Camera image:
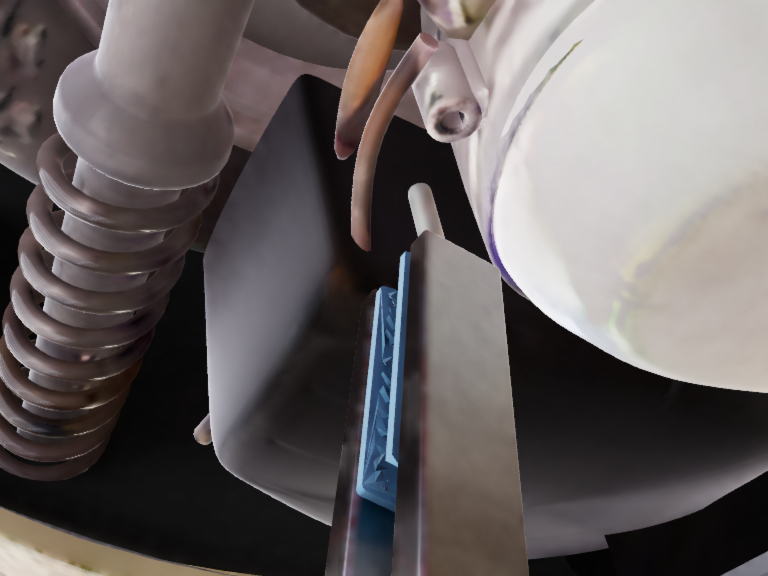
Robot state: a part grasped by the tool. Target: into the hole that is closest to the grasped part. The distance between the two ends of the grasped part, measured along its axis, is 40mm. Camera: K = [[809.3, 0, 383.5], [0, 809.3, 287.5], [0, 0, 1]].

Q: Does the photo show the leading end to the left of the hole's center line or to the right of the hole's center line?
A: Left
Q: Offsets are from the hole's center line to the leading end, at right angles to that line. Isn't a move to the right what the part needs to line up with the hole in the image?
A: Yes
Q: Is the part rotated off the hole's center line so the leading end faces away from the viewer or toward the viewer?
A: Away
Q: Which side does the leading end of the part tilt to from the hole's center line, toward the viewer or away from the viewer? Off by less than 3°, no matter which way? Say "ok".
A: Away
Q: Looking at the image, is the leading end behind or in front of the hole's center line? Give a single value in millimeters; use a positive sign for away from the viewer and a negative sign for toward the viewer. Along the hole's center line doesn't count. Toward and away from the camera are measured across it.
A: 3.0
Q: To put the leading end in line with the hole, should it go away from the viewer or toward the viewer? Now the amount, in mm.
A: Toward, 3.0 mm
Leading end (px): [419, 190]
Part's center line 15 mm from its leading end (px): [429, 230]
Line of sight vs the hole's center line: 44°
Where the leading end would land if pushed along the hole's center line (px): [406, 147]
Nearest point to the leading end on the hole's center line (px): [469, 164]
